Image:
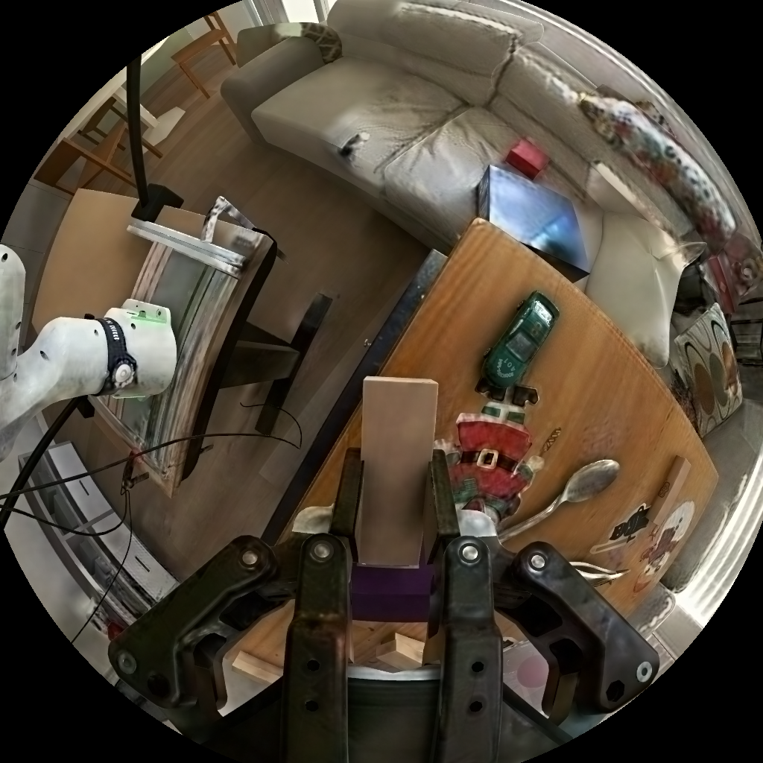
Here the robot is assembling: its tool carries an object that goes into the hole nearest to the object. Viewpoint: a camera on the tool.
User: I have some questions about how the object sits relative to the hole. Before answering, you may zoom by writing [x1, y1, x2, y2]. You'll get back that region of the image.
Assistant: [210, 330, 590, 710]
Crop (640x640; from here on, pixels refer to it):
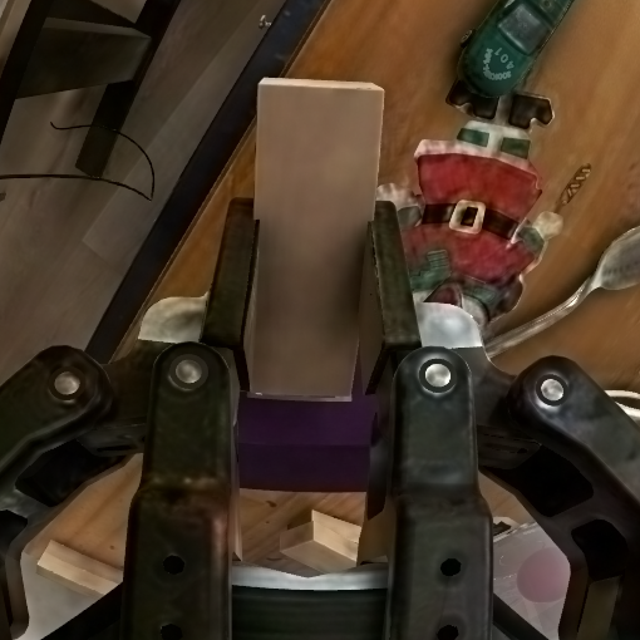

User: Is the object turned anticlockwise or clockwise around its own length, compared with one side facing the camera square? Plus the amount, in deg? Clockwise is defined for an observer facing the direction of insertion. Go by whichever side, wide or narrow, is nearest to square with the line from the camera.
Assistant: anticlockwise, 3°

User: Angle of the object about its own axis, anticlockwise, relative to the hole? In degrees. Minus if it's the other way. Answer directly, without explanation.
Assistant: 1

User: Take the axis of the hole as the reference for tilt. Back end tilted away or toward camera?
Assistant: away

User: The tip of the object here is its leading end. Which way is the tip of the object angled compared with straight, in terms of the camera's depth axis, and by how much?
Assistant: Toward the camera, 11°

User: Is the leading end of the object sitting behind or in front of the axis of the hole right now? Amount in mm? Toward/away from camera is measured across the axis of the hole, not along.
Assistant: in front, 15 mm

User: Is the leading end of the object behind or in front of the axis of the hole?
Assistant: in front

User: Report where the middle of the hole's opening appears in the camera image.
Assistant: (300, 377)

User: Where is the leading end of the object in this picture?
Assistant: (300, 377)

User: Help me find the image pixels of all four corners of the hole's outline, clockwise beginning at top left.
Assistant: (260, 356), (341, 359), (343, 397), (255, 394)

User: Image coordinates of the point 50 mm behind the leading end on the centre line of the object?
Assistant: (313, 198)

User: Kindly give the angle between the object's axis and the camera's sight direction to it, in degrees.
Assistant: 49°

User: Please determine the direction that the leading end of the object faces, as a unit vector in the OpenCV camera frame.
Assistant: [-0.05, 0.99, 0.10]

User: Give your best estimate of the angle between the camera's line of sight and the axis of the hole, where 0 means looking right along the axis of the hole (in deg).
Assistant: 39°

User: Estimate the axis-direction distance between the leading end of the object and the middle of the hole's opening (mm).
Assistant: 18 mm

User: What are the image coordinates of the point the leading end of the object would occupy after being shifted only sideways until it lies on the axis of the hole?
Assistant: (303, 338)

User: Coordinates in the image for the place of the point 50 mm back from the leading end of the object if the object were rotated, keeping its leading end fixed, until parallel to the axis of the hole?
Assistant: (312, 218)

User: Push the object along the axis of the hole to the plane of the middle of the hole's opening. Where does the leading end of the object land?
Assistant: (297, 414)
